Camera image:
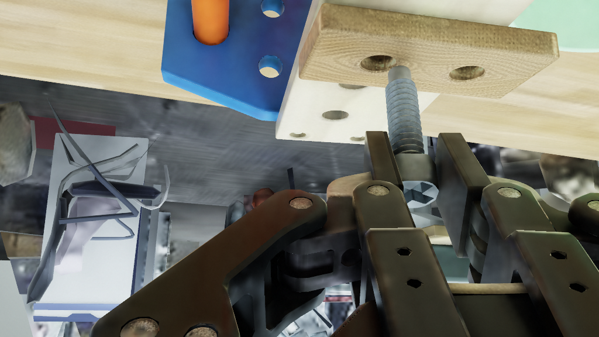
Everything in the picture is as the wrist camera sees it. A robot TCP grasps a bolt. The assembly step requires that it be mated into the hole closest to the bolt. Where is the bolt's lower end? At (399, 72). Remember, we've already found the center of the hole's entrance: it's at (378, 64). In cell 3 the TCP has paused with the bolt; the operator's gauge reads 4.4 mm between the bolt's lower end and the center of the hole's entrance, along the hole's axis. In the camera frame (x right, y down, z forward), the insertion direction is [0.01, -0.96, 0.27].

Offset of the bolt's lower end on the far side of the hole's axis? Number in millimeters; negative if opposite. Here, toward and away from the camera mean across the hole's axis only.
-1

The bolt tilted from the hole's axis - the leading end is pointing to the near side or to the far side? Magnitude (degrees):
far side, 18°

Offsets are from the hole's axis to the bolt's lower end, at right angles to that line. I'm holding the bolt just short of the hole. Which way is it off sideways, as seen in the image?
Right.

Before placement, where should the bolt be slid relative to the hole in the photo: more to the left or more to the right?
It should be slid more to the left.

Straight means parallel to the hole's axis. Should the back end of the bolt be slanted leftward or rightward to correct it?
It should be slanted leftward.

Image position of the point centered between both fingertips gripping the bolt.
(409, 161)

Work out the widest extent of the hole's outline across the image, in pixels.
36 px

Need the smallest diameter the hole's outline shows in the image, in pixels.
16 px

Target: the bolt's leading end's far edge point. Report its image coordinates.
(399, 80)

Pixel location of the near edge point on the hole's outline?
(377, 55)

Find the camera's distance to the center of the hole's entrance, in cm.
20.3 cm

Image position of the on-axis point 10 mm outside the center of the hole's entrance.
(378, 88)

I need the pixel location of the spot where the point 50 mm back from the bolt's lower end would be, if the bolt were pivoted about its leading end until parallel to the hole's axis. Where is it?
(404, 206)
